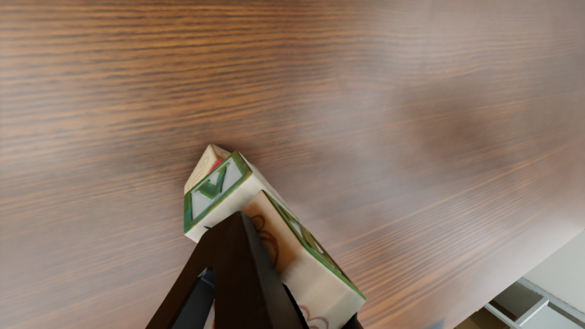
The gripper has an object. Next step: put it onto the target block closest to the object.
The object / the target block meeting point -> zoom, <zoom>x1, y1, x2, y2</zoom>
<zoom>150, 100, 370, 320</zoom>
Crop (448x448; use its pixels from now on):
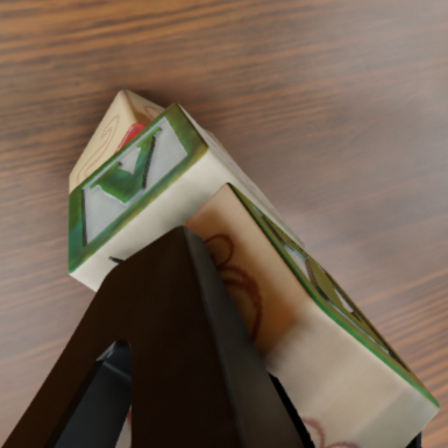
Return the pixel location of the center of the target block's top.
x=201, y=262
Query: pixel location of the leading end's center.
x=217, y=295
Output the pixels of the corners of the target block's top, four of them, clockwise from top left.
x=65, y=276, x=209, y=147, x=309, y=251, x=194, y=360
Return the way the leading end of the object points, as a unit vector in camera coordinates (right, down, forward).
[-0.42, -0.32, 0.85]
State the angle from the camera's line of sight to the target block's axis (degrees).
37°
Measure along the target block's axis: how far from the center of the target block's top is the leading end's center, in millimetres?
6.6 mm
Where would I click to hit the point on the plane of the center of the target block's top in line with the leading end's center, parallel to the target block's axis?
x=207, y=272
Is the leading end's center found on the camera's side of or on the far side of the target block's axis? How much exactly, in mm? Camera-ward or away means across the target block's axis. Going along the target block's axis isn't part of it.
far side, 2.5 mm
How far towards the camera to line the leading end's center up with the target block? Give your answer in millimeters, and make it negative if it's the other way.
+2.5
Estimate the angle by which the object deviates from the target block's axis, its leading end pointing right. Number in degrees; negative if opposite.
-1
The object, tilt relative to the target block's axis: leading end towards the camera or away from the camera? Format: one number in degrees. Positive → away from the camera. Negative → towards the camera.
0
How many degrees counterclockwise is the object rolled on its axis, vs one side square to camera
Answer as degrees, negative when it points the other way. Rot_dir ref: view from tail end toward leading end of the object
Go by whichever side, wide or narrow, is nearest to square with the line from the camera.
+22
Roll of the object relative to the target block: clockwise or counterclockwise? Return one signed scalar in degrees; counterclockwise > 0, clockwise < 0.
+2
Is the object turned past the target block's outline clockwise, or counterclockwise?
counterclockwise
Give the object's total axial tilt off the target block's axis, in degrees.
1°
